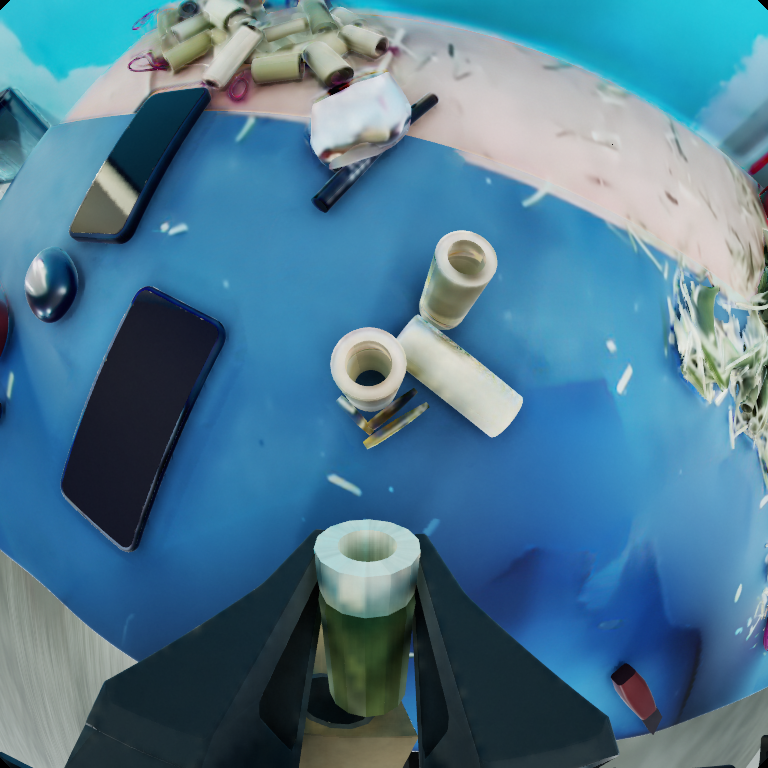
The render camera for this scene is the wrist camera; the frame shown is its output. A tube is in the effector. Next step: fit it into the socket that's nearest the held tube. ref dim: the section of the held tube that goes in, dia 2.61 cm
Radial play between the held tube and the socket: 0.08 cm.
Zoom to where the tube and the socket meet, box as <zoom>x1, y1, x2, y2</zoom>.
<zoom>180, 408, 540, 768</zoom>
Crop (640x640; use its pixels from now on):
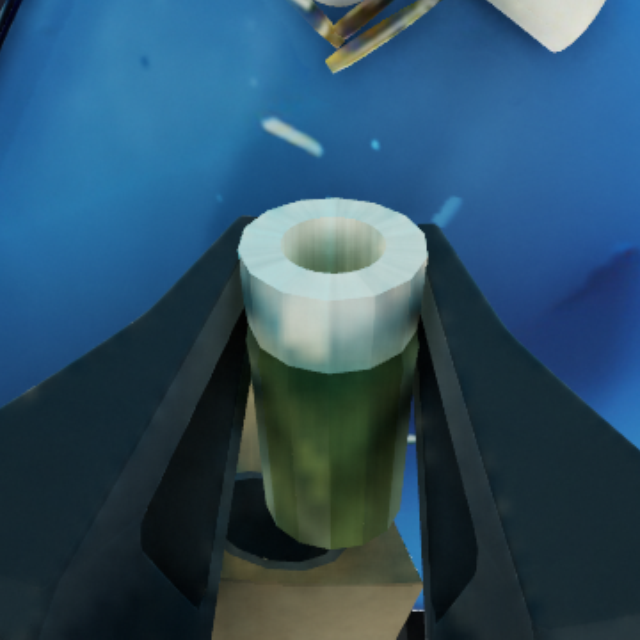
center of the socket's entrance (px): (274, 517)
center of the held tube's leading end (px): (333, 497)
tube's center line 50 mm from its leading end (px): (332, 317)
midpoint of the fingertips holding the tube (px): (337, 246)
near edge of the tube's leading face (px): (322, 549)
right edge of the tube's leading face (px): (400, 506)
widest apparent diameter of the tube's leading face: 133 px
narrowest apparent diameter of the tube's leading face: 98 px
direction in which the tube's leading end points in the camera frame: [-0.02, 0.99, 0.15]
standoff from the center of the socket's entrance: 12.6 mm
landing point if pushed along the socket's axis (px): (318, 538)
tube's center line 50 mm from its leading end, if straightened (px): (404, 284)
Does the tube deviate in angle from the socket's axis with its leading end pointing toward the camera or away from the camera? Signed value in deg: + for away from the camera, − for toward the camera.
17.9
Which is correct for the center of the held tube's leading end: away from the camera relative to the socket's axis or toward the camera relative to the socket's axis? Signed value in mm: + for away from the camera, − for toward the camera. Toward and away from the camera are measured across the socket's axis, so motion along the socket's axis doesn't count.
-2.5
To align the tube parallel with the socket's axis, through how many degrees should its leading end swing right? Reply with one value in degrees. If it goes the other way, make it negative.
-11.1
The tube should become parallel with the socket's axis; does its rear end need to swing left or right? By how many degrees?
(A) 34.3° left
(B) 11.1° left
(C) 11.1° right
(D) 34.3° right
C
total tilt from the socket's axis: 21.0°
